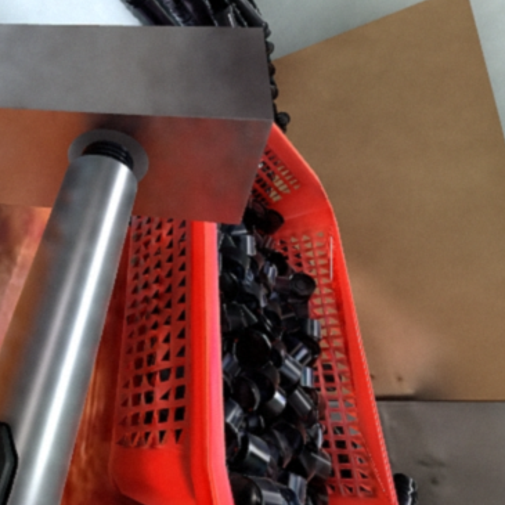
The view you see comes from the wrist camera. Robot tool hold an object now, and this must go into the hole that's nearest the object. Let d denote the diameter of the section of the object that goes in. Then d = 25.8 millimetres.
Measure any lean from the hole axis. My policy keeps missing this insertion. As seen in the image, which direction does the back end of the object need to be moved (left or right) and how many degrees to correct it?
Right, 4 degrees
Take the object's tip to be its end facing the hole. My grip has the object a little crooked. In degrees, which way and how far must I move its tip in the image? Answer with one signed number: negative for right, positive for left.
4°
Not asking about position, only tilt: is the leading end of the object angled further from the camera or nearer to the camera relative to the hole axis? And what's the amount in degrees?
nearer, 4 degrees
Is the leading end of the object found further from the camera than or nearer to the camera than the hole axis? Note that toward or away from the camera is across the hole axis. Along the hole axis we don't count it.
nearer
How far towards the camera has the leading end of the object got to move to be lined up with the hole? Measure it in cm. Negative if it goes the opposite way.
-0.51
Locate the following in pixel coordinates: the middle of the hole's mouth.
(107, 161)
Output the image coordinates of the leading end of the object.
(108, 157)
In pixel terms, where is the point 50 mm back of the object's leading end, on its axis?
(72, 275)
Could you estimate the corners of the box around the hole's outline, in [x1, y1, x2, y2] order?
[68, 129, 148, 189]
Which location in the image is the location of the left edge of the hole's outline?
(67, 152)
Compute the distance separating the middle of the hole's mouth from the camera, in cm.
16.4 cm
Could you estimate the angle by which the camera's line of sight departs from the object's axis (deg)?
48 degrees
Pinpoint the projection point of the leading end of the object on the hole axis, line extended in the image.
(106, 166)
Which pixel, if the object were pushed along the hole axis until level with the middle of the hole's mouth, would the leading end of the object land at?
(110, 151)
